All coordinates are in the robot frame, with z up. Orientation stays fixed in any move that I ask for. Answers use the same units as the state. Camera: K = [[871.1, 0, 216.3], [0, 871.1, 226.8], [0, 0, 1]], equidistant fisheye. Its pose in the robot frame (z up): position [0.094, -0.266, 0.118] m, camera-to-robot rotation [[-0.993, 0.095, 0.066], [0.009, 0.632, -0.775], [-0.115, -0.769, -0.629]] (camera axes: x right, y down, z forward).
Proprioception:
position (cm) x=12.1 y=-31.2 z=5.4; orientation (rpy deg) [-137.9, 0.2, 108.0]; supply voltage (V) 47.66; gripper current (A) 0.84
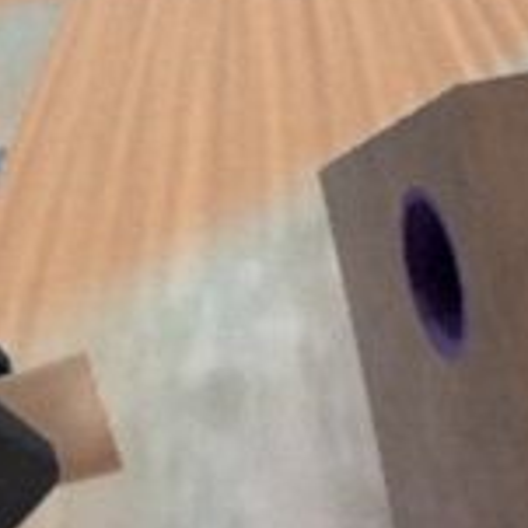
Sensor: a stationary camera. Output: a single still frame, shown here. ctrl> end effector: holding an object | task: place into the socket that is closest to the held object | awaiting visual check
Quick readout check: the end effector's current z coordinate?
5.4 cm

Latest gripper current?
0.84 A

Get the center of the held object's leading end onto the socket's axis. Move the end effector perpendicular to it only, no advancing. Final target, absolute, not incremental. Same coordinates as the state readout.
x=12.2 y=-31.5 z=5.9
